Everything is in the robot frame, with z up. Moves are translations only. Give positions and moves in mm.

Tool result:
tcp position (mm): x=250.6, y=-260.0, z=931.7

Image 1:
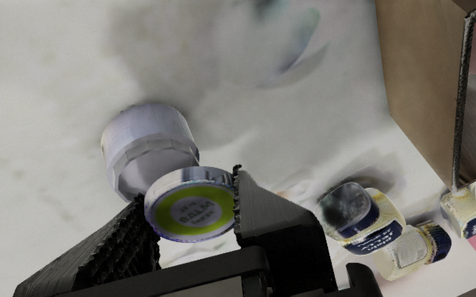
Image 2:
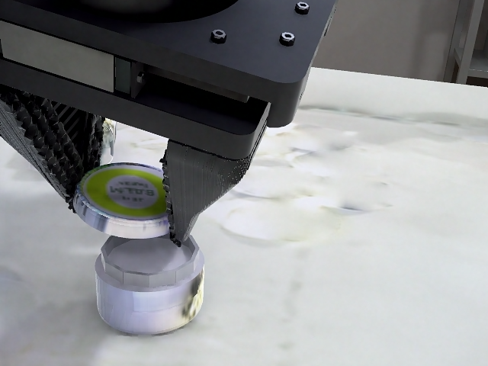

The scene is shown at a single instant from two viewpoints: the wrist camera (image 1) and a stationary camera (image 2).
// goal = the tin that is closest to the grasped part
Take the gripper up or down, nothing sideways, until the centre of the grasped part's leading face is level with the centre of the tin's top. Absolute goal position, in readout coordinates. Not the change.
x=250.6, y=-260.0, z=919.5
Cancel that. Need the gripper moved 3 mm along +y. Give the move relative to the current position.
x=0.0, y=3.0, z=0.0
